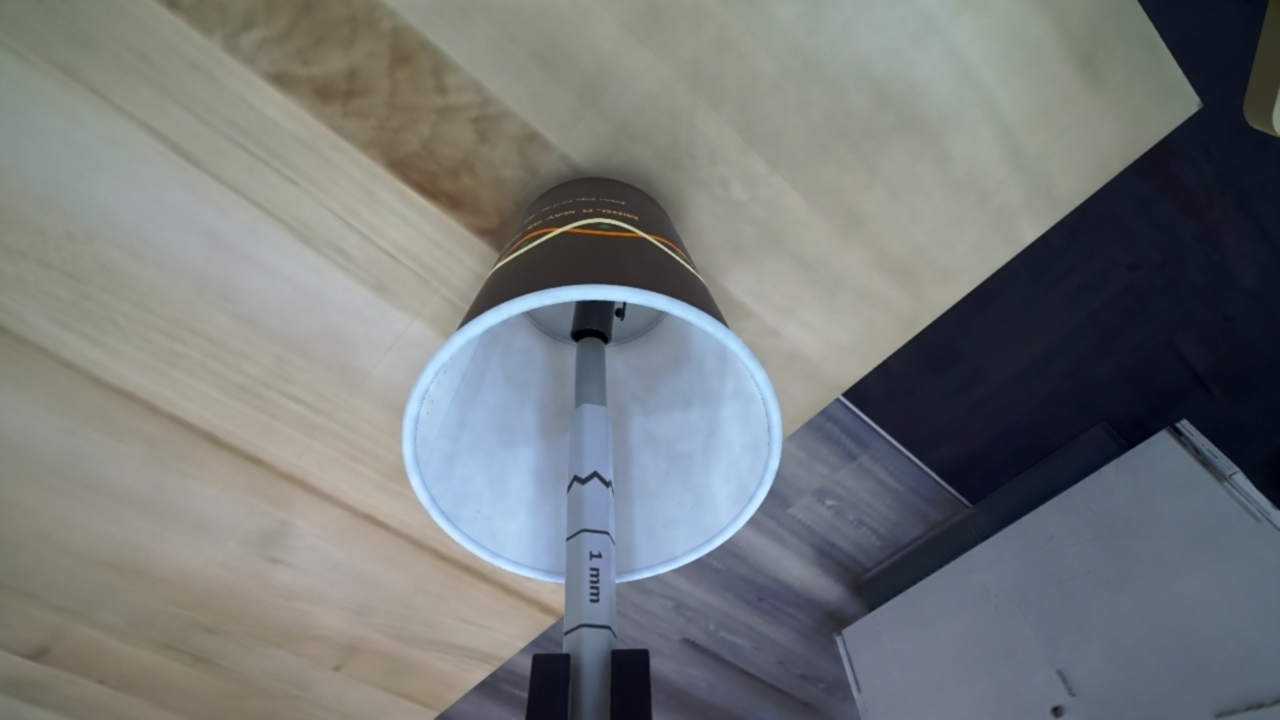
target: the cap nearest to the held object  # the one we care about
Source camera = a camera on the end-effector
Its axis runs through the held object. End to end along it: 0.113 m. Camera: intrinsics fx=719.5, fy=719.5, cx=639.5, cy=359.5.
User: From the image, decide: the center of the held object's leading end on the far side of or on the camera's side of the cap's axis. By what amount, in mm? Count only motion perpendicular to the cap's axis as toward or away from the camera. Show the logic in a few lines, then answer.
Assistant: Leading end at [590, 348], cap at [590, 338]
Gap along the axis ≈ 3.1 mm
Pushed straight in, it lands at [591, 339]
Its miss has a component of 0.8 px away from the camera
Scale that way ≈ 1.52 px/mm
Offset = 0.8 / 1.52 = 0.5 mm
Final answer: 0.5 mm to the far side
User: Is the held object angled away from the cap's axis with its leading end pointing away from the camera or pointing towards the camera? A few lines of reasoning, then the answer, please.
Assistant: If it were straight, the held object would be seen about 64° from end-on
It's seen about 43° from end-on
Its rear end leans 64 - 43 = 21° towards the camera, so its leading end points away from the camera
Final answer: Away
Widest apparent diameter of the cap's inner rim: 35 px
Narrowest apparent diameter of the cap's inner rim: 16 px
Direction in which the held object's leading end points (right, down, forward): [-0.05, -0.70, 0.71]
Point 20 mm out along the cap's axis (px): [582, 401]
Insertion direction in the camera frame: [0.08, -0.90, 0.43]
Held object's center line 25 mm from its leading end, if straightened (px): [580, 428]
